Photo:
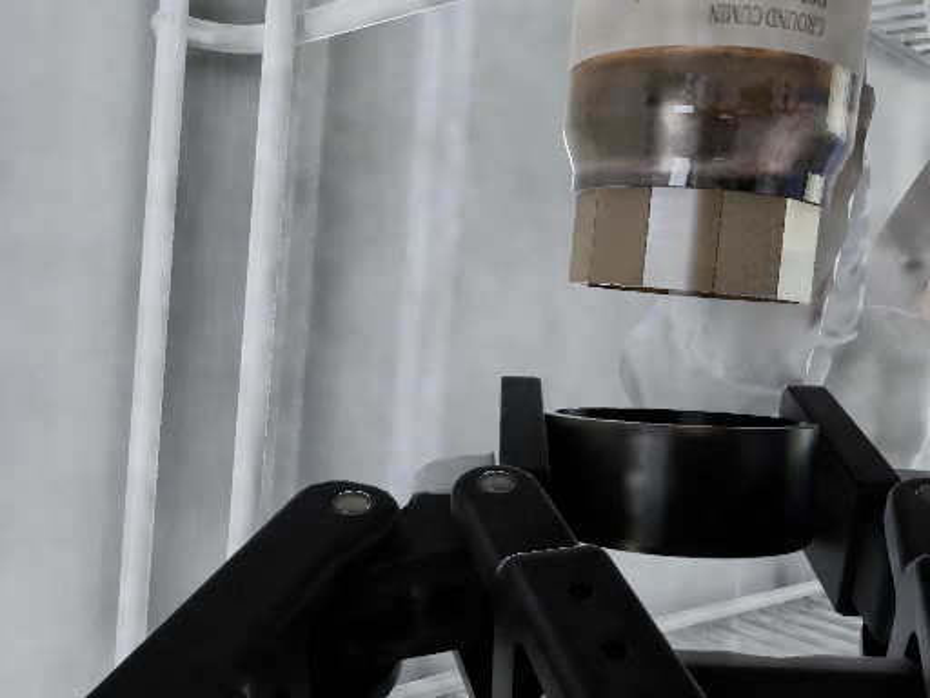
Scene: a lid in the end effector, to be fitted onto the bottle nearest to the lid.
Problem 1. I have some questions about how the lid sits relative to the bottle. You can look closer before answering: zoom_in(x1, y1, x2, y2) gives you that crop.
zoom_in(520, 270, 930, 680)
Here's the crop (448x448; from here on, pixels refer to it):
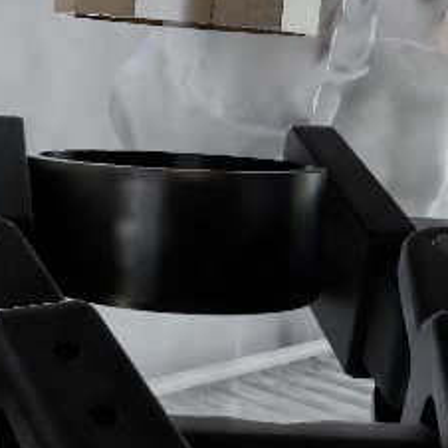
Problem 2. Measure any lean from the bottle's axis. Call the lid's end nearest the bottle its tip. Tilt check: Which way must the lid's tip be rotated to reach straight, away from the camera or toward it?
The tip must be rotated 2° toward the camera.
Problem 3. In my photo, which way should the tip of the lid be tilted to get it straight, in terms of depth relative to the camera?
Toward the camera
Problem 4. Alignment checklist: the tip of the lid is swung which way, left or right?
left
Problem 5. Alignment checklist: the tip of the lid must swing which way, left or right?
right
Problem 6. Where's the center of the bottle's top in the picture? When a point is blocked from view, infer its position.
(183, 26)
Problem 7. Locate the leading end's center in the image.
(170, 159)
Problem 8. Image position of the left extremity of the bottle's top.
(54, 16)
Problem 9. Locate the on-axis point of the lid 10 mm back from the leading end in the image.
(168, 226)
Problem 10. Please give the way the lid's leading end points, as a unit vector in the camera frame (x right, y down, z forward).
[0.04, -1.00, 0.00]
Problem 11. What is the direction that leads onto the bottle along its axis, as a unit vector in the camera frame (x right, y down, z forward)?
[0.09, -1.00, -0.04]
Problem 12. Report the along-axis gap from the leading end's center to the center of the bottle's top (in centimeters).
2.00
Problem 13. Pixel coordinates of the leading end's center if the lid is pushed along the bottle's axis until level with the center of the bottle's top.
(183, 26)
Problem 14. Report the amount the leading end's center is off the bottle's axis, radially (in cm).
0.01
